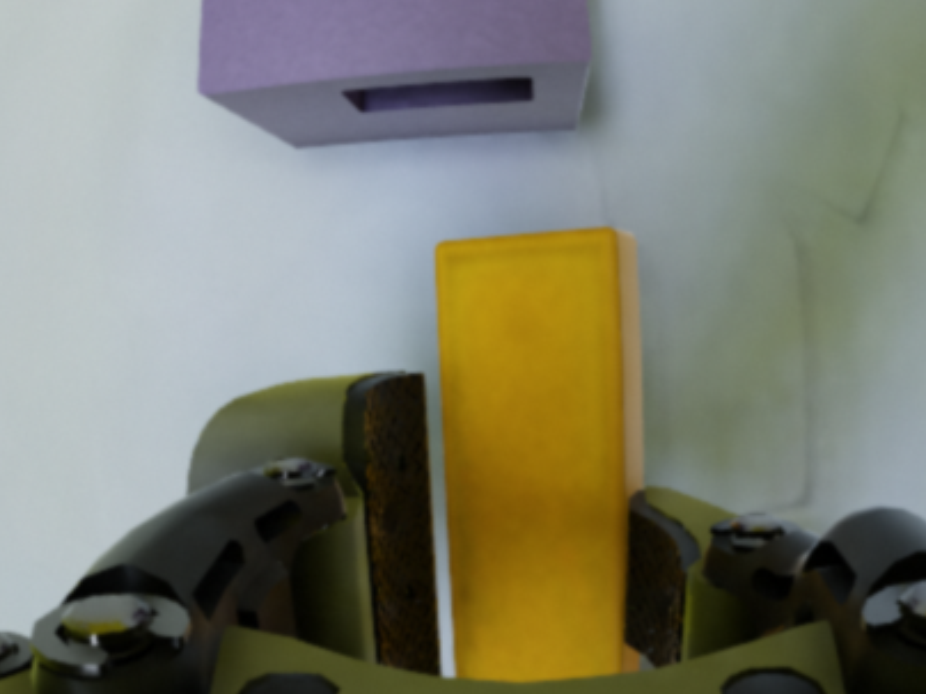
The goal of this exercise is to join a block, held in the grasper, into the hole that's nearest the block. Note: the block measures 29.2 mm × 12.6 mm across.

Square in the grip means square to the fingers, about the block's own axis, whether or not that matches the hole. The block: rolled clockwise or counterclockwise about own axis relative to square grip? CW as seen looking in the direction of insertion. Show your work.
Across its leading end, its midline runs from [451, 243] to [626, 228]
Square in the fingers, that would run from [439, 240] to [629, 231]
So it's rolled about 23° counterclockwise
Answer: counterclockwise
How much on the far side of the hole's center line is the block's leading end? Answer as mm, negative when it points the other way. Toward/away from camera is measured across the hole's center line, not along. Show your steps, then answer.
Leading end at [534, 235], hole at [440, 95]
Gap along the axis ≈ 25.7 mm
Pushed straight in, it lands at [526, 74]
Its miss has a component of 17.2 px towards the camera
Scale that way ≈ 1.72 px/mm
Offset = 17.2 / 1.72 = 10.0 mm
Answer: -10.0
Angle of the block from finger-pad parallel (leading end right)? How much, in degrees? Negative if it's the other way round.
0
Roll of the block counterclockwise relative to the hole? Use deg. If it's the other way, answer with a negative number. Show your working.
Across its leading end, its midline runs from [451, 243] to [626, 228]
Matched to the hole, that would run from [439, 240] to [629, 231]
So it's rolled about 22° counterclockwise
Answer: +22
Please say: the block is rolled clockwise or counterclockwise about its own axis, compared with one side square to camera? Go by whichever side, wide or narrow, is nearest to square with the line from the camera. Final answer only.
counterclockwise
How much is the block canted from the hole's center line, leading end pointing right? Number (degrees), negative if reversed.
0
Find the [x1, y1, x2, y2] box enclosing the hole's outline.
[339, 76, 533, 112]
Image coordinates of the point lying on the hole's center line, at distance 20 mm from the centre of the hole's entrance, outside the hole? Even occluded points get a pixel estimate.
[444, 210]
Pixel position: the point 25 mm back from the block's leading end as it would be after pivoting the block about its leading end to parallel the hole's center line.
[540, 399]
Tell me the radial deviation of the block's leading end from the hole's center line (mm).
17.3
